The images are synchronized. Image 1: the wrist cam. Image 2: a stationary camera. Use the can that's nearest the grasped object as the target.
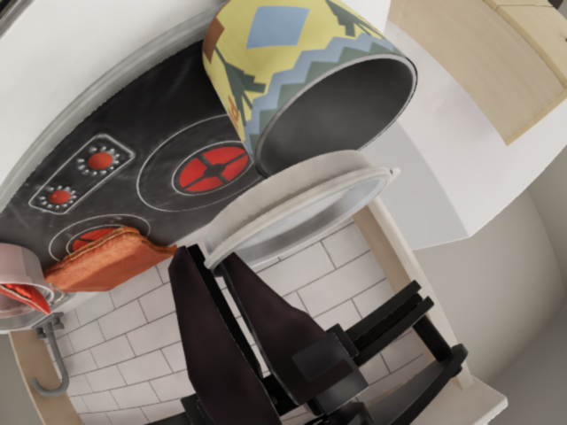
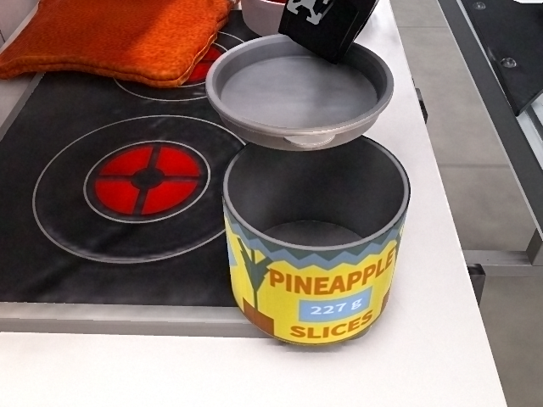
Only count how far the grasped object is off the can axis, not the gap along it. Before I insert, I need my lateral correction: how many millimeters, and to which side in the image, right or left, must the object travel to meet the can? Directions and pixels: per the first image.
28.5 mm, right

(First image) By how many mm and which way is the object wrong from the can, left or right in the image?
28.5 mm left

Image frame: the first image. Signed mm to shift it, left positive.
-28.5 mm
